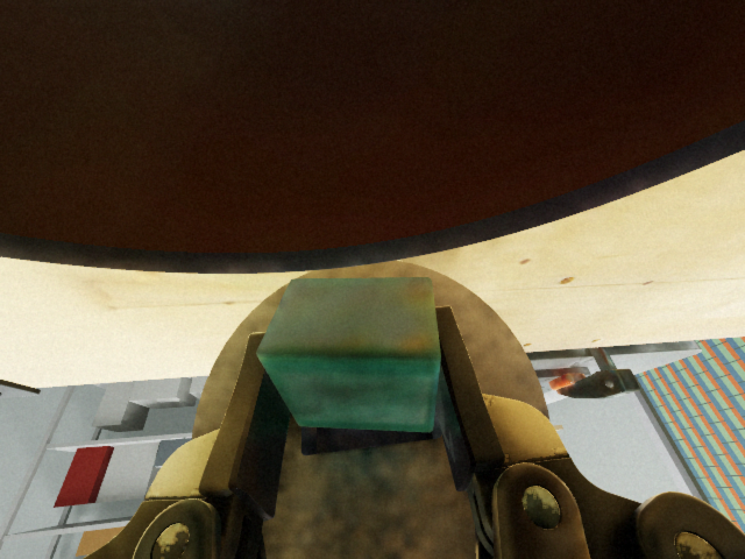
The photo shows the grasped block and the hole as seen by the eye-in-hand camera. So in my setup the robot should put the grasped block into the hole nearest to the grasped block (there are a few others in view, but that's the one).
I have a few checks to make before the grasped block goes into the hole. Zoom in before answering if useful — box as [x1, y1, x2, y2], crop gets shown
[200, 240, 470, 510]
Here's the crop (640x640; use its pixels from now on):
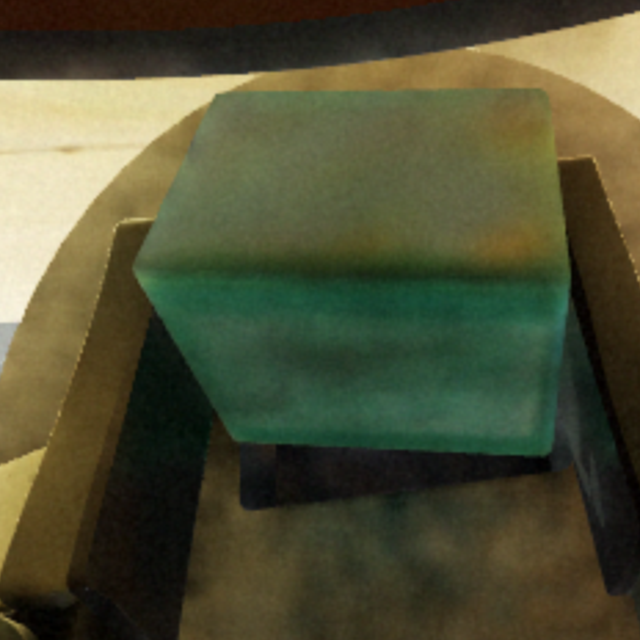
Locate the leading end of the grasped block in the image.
(396,354)
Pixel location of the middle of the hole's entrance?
(396,369)
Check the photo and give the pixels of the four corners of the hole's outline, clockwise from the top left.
(244,284), (528,248), (575,468), (239,512)
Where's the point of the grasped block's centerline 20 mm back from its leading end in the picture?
(381,266)
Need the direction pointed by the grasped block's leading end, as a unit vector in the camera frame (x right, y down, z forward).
[0.08, 0.76, 0.64]
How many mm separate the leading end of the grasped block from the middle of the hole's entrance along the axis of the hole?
Unclear from nearly end-on: about 0 to 8 mm. A side view would help.
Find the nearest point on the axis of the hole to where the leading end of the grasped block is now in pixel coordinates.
(394,361)
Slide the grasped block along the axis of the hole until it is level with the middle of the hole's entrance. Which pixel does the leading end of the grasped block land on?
(399,362)
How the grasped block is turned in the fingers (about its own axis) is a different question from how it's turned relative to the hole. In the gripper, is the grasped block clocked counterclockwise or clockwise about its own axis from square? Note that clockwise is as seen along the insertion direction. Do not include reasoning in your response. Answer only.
Clockwise
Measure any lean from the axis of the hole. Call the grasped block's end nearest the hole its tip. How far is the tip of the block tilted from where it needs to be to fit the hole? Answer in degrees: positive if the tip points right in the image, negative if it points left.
+1.8°
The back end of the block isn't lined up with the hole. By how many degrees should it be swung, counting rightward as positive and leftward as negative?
+1.8°
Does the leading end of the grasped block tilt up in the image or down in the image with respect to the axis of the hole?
Down
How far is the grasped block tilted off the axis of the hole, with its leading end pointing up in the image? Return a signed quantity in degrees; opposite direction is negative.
-16.7
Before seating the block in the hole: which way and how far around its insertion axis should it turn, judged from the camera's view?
counterclockwise 9.8°
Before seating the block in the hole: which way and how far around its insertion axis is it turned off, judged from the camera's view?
clockwise 9.8°
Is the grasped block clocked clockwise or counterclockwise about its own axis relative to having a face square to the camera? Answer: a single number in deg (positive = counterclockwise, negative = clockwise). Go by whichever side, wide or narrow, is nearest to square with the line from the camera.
-14.5
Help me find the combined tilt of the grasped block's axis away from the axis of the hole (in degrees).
16.8
